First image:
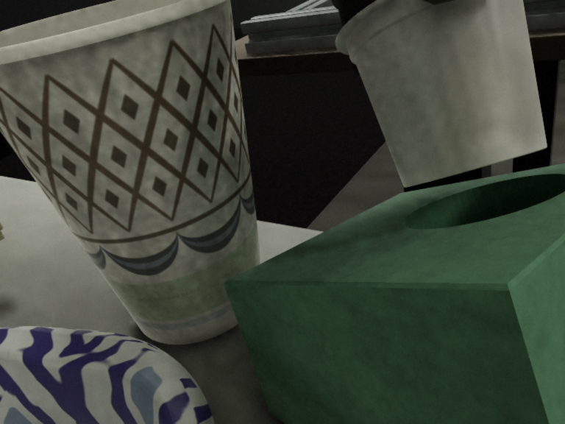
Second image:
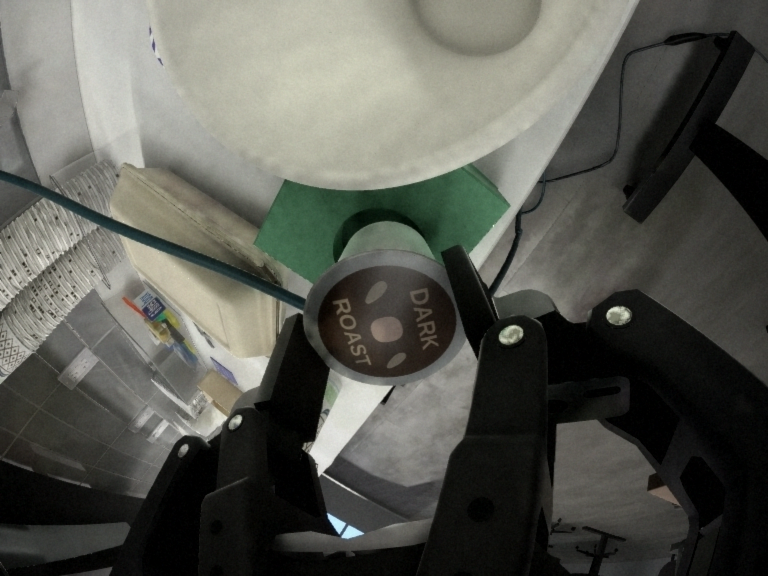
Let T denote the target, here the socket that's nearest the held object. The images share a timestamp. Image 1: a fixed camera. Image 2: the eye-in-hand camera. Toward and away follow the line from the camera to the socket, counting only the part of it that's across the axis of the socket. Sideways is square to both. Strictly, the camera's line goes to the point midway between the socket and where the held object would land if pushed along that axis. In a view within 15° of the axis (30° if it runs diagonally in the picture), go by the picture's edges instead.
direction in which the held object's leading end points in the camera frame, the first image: [0.28, 0.96, 0.00]
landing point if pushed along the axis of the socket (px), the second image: (389, 254)
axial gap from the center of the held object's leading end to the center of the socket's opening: 8 mm
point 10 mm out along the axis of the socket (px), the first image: (471, 164)
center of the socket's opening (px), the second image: (379, 254)
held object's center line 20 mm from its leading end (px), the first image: (451, 97)
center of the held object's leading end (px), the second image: (386, 263)

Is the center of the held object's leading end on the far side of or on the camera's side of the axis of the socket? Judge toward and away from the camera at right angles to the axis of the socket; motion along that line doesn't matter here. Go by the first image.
far side

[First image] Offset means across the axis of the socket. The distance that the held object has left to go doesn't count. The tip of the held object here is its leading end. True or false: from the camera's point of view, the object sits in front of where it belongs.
False

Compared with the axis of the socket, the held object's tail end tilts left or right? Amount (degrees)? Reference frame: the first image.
1 deg right
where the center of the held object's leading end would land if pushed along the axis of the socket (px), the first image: (480, 197)
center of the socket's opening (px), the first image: (482, 200)
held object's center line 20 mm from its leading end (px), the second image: (386, 287)
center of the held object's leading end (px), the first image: (471, 168)
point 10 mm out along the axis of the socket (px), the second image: (376, 264)

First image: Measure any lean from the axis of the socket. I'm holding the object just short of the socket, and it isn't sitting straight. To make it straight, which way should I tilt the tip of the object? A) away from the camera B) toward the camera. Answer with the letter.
A
